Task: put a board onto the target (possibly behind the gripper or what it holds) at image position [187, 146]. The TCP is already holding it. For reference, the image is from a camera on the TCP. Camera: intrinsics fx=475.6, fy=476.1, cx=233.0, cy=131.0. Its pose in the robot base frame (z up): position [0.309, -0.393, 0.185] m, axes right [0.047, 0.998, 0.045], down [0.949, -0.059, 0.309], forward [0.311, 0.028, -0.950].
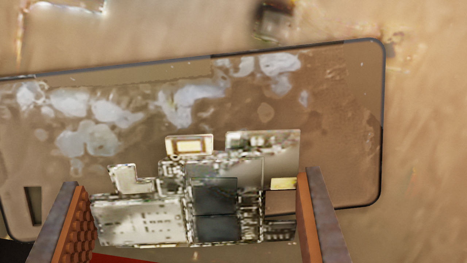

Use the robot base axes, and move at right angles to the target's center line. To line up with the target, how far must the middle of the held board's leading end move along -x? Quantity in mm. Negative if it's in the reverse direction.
1

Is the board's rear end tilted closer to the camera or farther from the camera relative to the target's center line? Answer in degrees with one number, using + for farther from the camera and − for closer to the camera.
17.9

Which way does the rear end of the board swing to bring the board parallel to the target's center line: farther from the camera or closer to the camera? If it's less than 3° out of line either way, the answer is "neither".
Closer

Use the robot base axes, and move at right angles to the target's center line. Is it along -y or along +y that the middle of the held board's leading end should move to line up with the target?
-y

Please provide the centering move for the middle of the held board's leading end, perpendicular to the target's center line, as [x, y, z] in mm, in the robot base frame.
[-1.2, -3.7, 0.0]

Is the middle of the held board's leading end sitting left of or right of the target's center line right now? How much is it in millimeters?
Right, 4 mm

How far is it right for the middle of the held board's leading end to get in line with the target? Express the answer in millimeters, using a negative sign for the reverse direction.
-4

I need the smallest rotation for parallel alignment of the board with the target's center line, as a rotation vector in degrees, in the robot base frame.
[-3, -18, 0]
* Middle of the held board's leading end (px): (193, 193)
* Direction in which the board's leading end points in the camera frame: [-0.01, -0.59, 0.81]
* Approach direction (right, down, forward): [-0.04, -0.31, 0.95]
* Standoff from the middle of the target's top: 41 mm
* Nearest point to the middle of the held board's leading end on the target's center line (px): (181, 190)
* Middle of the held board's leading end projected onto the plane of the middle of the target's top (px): (197, 149)
